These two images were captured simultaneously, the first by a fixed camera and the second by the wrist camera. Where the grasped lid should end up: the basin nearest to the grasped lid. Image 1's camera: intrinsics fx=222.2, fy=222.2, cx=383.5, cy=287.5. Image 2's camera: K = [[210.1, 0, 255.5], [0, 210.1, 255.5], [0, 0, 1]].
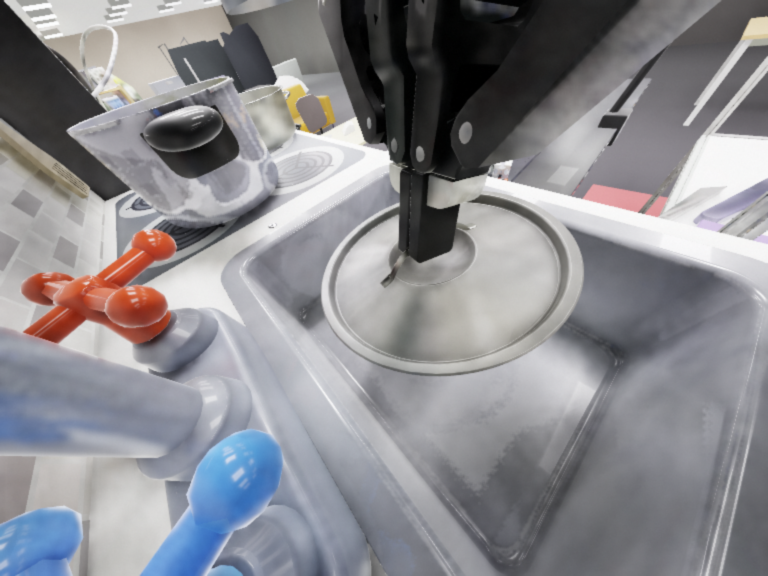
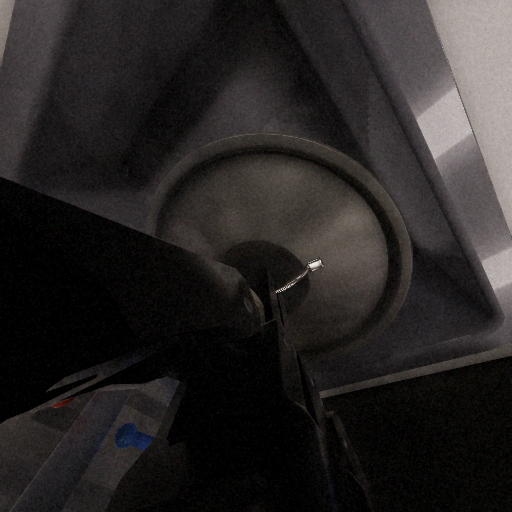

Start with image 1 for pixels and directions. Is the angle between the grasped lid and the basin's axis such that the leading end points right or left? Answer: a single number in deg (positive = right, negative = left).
6.3
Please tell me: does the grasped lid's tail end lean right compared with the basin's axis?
No
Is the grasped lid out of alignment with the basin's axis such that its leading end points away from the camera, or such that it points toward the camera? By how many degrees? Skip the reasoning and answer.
Toward, 1.6 deg
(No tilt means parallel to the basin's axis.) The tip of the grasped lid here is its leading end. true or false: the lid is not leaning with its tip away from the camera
true
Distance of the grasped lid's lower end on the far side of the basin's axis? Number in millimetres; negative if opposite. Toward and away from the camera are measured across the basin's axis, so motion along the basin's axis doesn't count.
0
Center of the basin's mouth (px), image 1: [428, 273]
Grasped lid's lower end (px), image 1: [432, 265]
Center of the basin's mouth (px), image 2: [261, 262]
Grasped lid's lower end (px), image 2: [264, 271]
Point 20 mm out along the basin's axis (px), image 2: [257, 287]
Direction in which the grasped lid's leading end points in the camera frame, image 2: [0.24, -0.49, 0.84]
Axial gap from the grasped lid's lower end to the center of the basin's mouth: 7 mm
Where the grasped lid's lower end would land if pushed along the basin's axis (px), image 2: [265, 263]
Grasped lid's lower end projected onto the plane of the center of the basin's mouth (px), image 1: [432, 273]
